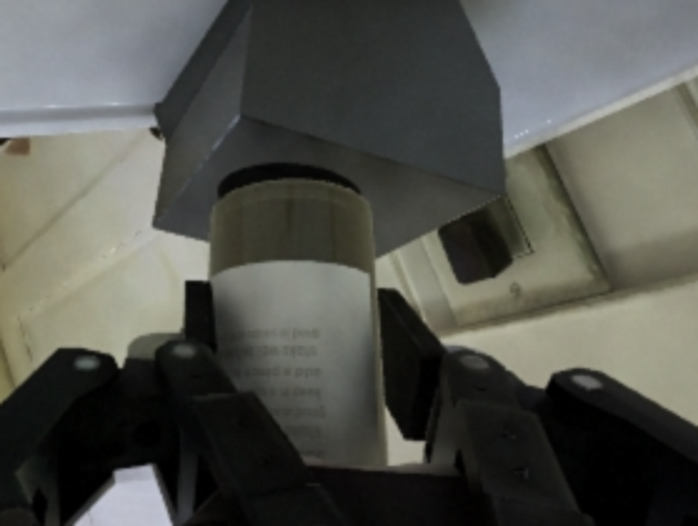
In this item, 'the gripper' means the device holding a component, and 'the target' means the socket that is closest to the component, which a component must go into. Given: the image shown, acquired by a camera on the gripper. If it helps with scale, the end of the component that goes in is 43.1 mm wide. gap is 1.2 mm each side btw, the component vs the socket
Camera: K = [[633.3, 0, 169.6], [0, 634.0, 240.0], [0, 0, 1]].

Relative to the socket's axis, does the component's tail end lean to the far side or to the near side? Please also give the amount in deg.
2° to the far side
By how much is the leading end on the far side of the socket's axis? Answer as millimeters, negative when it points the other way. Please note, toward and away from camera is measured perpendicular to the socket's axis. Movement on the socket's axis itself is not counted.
-25
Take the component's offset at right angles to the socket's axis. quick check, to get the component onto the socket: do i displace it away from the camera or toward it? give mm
away from the camera, 25 mm
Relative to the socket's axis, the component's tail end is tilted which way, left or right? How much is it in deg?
5° right
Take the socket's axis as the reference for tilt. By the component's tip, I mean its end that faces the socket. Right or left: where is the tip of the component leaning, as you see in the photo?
left
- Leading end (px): (289, 210)
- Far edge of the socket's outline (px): (285, 227)
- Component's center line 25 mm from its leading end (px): (290, 298)
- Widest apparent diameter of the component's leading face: 157 px
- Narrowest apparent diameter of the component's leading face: 62 px
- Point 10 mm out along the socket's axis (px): (285, 227)
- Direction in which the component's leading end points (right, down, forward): [0.05, -0.94, 0.35]
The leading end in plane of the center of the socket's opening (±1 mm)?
No
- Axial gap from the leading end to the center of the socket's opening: 16 mm
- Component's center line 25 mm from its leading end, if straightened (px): (281, 296)
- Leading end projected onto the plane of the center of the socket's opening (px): (293, 159)
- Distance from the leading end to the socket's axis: 25 mm
